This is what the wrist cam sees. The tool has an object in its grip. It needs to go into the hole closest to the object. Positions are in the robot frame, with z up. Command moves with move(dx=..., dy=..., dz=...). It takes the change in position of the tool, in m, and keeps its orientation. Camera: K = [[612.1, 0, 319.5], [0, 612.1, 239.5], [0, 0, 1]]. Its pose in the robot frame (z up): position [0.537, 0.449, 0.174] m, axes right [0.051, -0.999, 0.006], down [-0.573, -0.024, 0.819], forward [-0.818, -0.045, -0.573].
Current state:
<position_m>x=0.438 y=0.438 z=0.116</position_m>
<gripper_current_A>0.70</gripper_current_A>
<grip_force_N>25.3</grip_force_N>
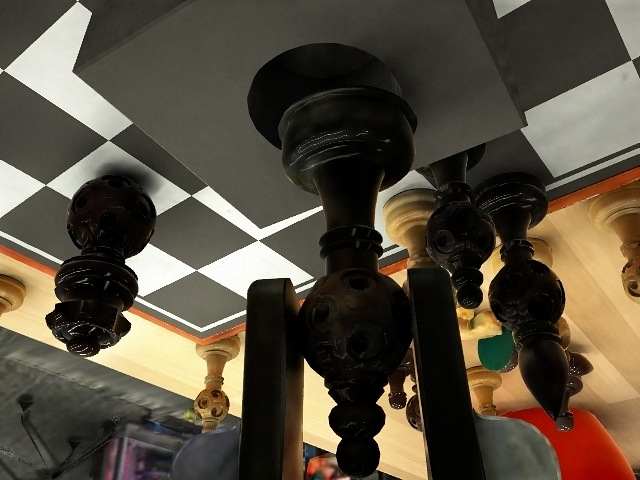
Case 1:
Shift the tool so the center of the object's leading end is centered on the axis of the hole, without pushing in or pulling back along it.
move(dx=-0.005, dy=0.004, dz=0.000)

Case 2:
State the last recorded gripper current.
0.70 A

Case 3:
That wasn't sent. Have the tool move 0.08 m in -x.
move(dx=-0.080, dy=0.000, dz=0.000)
